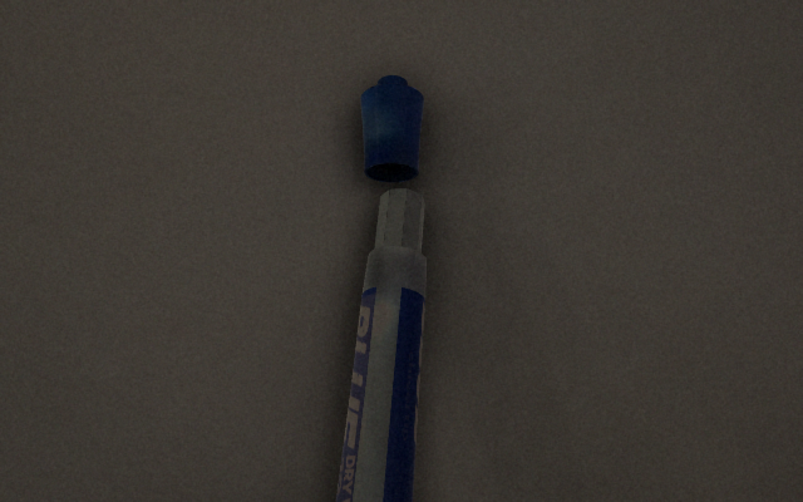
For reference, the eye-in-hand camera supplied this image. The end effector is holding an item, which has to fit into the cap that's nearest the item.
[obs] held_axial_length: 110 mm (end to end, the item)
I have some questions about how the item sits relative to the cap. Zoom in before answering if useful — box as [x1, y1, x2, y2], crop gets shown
[280, 110, 480, 310]
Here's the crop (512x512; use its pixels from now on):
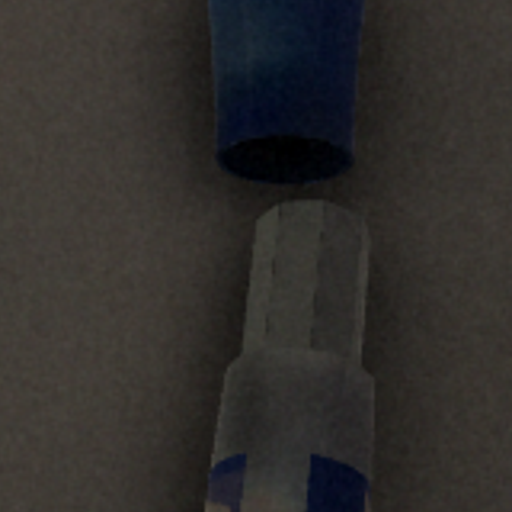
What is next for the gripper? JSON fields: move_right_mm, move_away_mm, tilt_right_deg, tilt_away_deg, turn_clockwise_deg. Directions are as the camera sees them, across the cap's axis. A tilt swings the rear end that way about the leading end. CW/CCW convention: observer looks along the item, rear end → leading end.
{"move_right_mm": -3.4, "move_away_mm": -0.5, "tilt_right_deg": 4, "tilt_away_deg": 12, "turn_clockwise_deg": 0}
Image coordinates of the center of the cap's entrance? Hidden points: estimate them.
(284, 160)
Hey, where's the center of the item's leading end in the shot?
(313, 230)
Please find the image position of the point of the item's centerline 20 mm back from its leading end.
(298, 391)
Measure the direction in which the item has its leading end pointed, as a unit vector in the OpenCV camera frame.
[0.08, -0.89, 0.45]
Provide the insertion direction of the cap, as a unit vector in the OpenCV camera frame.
[0.01, -0.97, 0.26]
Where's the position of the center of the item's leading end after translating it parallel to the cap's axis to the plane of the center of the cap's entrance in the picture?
(314, 162)
